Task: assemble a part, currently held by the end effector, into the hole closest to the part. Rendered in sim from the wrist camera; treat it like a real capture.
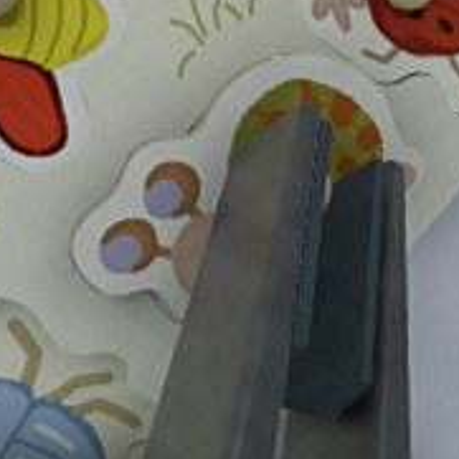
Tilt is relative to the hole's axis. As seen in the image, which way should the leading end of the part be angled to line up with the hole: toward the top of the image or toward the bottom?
bottom

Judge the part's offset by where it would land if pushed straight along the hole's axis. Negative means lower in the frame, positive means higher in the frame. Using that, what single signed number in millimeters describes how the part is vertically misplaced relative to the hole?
+1 mm

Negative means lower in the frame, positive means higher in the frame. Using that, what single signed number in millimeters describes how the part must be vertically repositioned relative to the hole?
-1 mm

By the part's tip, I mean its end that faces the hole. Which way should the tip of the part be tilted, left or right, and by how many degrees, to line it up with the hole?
Right, 11 degrees
